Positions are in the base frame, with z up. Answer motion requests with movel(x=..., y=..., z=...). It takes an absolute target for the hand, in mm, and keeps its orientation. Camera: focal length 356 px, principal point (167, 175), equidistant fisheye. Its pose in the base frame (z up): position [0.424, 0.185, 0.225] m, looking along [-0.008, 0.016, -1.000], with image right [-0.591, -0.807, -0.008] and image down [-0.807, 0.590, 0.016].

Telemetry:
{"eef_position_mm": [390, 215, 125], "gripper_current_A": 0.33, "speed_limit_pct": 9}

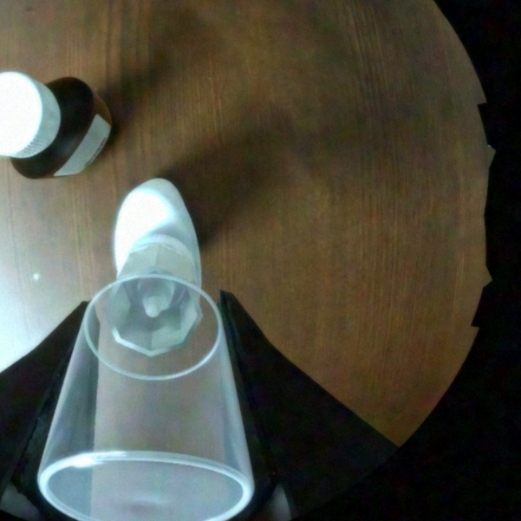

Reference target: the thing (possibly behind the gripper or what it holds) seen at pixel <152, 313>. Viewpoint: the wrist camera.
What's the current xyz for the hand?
[390, 215, 125]

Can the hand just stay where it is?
movel(x=390, y=215, z=125)
